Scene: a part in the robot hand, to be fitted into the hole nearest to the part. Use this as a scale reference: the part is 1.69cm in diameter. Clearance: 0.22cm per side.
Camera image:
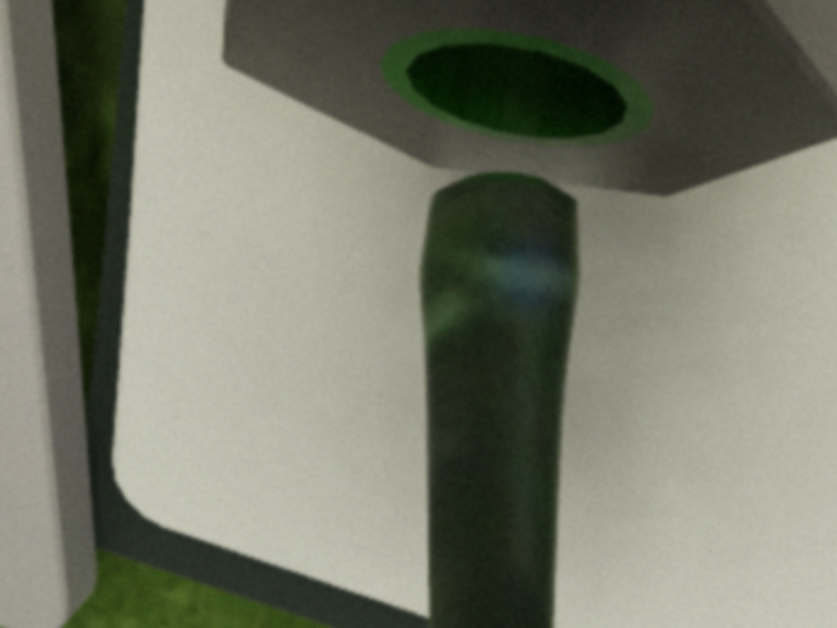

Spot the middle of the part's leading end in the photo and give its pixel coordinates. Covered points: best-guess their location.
(502, 182)

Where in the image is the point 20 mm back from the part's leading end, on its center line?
(497, 374)

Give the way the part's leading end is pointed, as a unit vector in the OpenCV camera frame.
[0.02, -0.99, -0.13]

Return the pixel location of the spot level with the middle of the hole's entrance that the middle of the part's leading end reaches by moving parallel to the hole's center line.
(513, 116)

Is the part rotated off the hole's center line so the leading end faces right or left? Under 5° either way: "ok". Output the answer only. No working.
Left

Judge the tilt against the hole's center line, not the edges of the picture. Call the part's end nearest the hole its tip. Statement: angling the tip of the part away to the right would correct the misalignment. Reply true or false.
true

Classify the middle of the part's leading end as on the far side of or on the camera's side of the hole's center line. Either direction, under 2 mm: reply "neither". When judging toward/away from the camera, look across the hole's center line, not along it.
Far side

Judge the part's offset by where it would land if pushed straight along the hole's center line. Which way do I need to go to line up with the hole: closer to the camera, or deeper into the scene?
Closer to the camera.

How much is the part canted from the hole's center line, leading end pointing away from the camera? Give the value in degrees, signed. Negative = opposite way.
-1.8

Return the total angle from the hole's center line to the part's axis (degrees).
9.3
